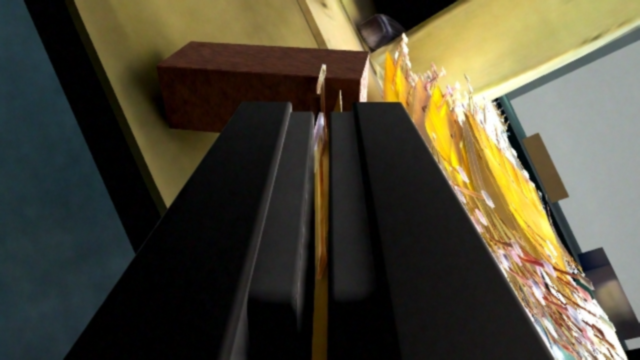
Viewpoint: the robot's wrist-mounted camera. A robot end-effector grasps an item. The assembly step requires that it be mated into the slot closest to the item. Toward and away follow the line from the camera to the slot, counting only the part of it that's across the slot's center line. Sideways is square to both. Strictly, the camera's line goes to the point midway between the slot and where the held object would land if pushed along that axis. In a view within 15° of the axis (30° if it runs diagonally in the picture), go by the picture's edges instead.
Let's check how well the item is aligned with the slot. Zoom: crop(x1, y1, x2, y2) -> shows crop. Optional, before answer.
crop(250, 0, 420, 170)
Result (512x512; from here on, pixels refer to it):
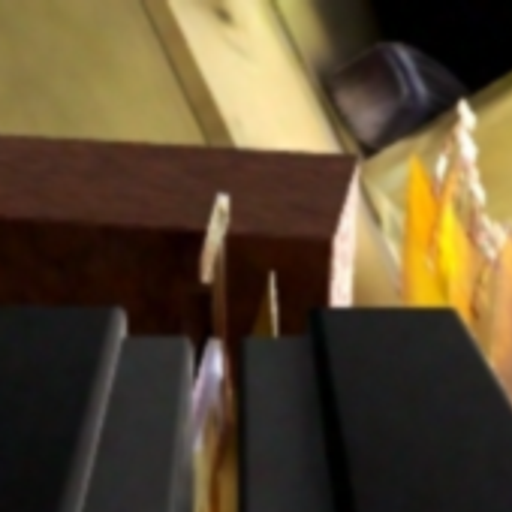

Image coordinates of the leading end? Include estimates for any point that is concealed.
[214, 226]

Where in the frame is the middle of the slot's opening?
[202, 336]

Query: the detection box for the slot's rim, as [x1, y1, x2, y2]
[184, 291, 220, 380]

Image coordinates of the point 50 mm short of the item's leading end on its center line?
[213, 475]

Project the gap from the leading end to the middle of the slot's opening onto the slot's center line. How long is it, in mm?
1.1 mm

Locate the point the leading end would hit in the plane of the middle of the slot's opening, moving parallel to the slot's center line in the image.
[216, 222]

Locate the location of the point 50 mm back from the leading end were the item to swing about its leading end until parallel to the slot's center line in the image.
[88, 473]

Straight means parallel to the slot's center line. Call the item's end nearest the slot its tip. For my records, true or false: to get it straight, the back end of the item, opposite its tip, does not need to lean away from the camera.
False

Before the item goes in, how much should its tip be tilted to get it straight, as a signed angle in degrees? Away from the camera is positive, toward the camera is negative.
-5°

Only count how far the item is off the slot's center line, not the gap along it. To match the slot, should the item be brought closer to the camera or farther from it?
Farther

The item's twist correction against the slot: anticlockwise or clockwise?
The twist correction is anticlockwise.

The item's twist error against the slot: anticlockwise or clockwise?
The twist error is clockwise.

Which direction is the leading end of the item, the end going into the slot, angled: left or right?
left

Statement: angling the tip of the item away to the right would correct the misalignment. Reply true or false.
true
